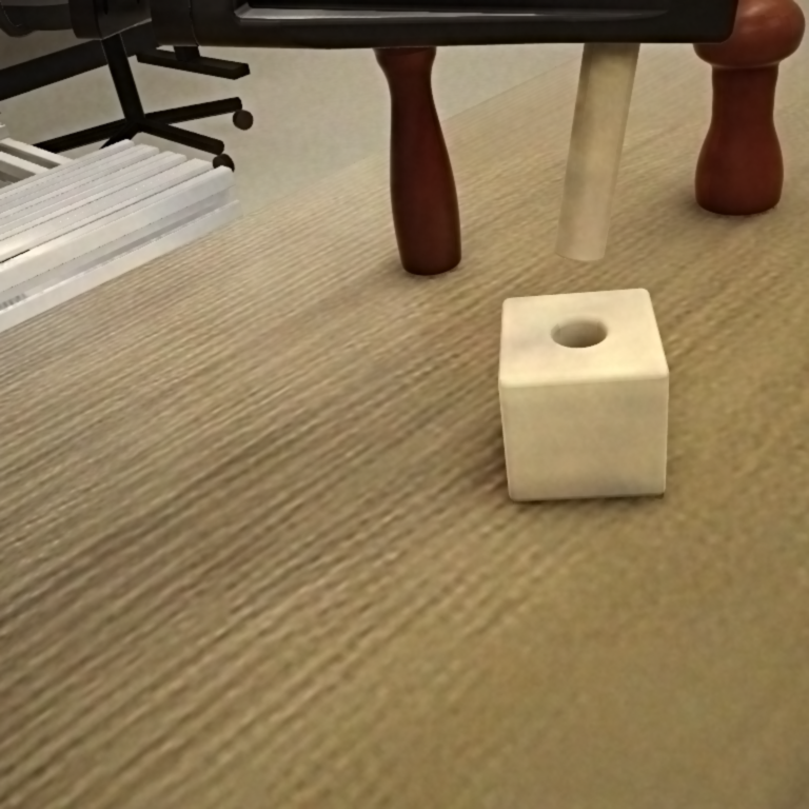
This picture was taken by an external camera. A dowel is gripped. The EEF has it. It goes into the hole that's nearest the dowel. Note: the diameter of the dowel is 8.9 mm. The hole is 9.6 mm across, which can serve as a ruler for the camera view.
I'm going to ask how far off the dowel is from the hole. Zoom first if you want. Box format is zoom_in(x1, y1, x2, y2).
zoom_in(400, 0, 780, 380)
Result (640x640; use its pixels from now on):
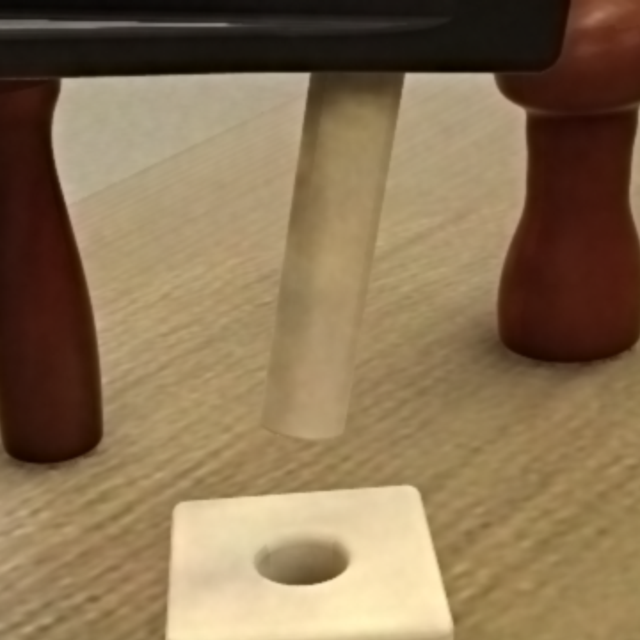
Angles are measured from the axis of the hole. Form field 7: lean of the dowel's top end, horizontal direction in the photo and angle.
Right, 10°
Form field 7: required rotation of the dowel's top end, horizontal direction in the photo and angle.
Left, 10°
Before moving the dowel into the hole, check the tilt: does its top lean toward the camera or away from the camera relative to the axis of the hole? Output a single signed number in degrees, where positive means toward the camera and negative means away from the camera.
-10
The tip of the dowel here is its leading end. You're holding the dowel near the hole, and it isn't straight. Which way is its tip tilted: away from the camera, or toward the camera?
toward
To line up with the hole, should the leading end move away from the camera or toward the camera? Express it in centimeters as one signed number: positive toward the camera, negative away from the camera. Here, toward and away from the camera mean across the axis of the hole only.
0.4
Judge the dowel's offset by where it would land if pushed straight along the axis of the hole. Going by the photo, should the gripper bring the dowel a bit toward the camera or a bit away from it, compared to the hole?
A bit toward the camera, 4 mm.
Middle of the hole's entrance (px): (301, 556)
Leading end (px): (301, 428)
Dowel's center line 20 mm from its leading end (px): (331, 237)
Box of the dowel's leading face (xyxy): [259, 415, 343, 442]
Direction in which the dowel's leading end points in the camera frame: [-0.07, 0.89, 0.46]
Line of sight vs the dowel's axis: 73°
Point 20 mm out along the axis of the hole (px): (296, 389)
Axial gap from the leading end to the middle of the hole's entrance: 1.3 cm
